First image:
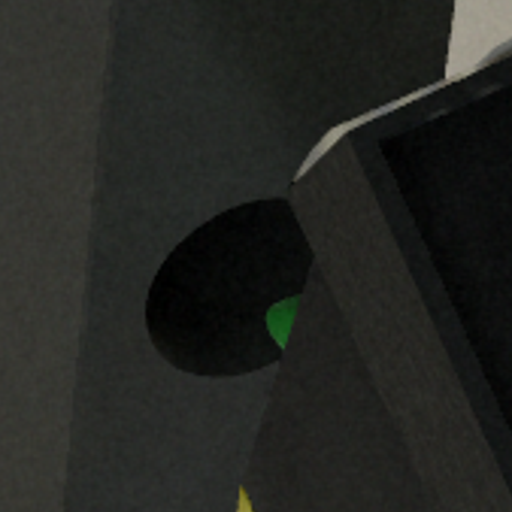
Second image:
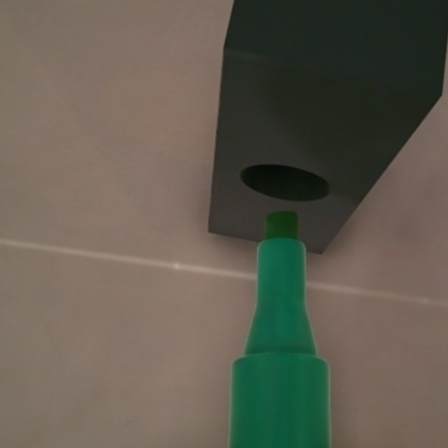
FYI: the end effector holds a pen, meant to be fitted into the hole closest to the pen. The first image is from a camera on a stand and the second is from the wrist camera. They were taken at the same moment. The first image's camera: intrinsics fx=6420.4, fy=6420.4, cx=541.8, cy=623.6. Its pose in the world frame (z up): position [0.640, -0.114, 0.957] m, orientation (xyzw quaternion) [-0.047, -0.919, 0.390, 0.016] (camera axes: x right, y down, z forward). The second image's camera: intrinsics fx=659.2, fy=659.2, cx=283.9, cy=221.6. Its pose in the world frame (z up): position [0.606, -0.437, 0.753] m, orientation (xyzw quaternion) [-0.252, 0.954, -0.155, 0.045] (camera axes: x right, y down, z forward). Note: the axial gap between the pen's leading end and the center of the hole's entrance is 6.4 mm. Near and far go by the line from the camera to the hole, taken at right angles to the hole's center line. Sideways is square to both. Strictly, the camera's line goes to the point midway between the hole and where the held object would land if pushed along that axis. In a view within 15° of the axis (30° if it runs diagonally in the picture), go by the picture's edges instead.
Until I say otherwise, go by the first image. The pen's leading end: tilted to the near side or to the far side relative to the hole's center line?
far side
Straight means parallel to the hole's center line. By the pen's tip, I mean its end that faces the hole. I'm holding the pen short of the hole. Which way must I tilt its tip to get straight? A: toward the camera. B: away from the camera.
A
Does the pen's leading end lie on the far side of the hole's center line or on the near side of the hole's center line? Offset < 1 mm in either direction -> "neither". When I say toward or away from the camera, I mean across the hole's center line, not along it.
near side
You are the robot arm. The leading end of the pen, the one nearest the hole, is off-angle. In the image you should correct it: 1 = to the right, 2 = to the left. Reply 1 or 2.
1
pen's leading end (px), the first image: [287, 303]
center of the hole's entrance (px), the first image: [247, 288]
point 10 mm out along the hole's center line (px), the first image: [303, 368]
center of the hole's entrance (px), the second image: [285, 183]
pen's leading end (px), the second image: [282, 211]
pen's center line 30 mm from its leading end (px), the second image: [280, 389]
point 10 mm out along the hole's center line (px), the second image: [276, 236]
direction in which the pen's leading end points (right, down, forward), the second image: [0.01, -0.90, 0.43]
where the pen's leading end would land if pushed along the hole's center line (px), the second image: [288, 177]
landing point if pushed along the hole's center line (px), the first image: [251, 252]
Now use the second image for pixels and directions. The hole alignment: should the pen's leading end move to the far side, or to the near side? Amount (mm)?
far side, 3.3 mm
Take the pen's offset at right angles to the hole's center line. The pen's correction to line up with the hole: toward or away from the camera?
Away
